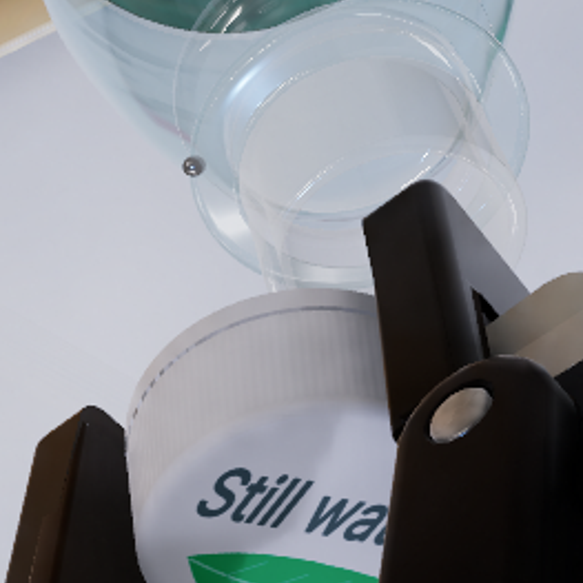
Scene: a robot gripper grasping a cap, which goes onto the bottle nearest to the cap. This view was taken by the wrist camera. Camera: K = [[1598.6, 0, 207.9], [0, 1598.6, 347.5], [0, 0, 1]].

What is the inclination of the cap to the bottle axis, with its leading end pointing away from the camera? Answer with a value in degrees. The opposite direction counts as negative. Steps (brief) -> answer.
If it were straight, the cap would be seen about 46° from end-on
It's seen about 42° from end-on
Its rear end leans 46 - 42 = 4° toward the camera, so its leading end points away from the camera
=> 4
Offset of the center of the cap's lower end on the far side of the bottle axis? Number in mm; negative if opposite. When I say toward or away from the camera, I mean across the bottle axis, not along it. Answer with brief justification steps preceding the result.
Leading end at [301, 427], bottle at [397, 252]
Gap along the axis ≈ 9.6 mm
Pushed straight on, it lands at [282, 358]
Its miss has a component of 66.3 px away from the camera
Scale that way ≈ 7.72 px/mm
Offset = 66.3 / 7.72 = 8.6 mm
=> 8.6
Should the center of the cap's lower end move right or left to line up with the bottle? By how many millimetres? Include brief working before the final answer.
Leading end at [301, 427], bottle at [397, 252]
Gap along the axis ≈ 9.6 mm
Pushed straight on, it lands at [282, 358]
Its miss has a component of 141.1 px left
Scale that way ≈ 10.5 px/mm
Offset = 141.1 / 10.5 = 13.4 mm
=> right, 13.4 mm
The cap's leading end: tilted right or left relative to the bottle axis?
right
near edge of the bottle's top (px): [368, 146]
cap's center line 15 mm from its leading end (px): [320, 542]
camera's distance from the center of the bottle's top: 15.1 cm
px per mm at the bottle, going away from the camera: 8.1
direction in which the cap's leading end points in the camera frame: [-0.07, -0.62, 0.78]
